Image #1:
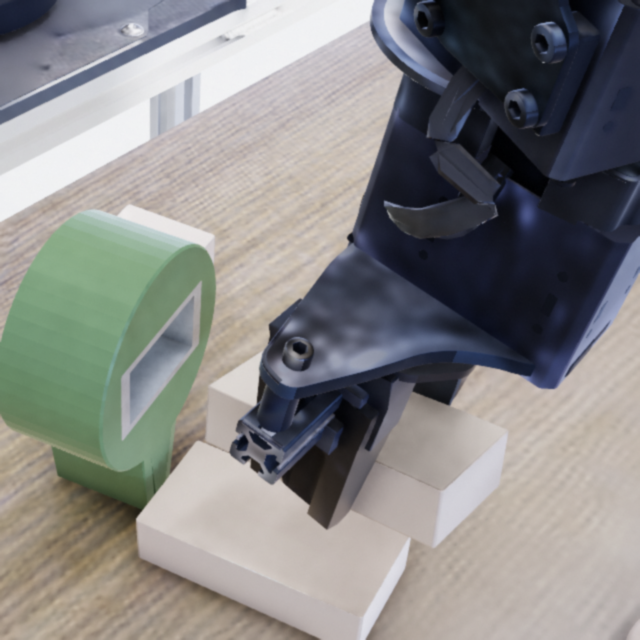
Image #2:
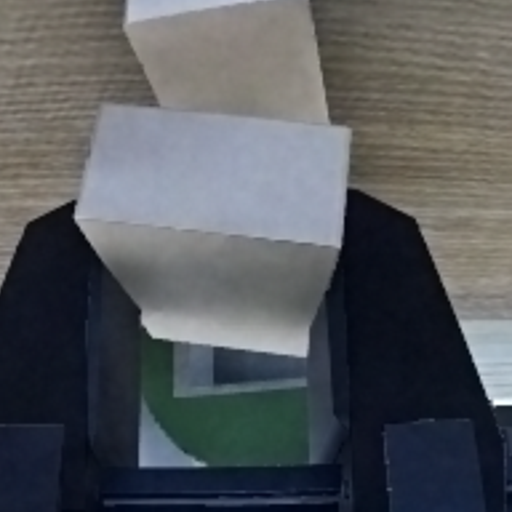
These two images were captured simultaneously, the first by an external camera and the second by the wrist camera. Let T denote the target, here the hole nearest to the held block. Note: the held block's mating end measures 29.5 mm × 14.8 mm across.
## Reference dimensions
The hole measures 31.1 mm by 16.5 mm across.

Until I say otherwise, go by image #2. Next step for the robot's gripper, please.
Swing the held block's rear end 11° left and 7° toward the top of the picture, pivoting on its leading end. Twist it 10° counterclockwise, as seen from its rear end. Then guide it straight in.
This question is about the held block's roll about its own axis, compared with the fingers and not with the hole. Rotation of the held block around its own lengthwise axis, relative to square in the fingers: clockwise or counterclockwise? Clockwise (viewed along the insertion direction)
Clockwise
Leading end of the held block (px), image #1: (244, 387)
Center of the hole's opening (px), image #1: (162, 359)
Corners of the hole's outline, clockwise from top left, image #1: (194, 295), (192, 346), (129, 425), (129, 373)
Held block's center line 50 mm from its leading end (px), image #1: (431, 469)
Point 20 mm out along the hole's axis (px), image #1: (239, 387)
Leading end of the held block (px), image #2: (234, 309)
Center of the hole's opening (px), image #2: (259, 344)
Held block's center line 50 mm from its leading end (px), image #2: (217, 204)
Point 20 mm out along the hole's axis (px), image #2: (238, 311)
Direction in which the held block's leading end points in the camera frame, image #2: [0.05, 0.25, 0.97]
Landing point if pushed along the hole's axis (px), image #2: (257, 344)
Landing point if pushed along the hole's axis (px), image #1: (163, 357)
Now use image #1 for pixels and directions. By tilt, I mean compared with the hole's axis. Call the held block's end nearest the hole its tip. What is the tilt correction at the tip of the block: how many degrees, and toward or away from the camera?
12° toward the camera
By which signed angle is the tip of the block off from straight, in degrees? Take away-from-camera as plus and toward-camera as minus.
+12°
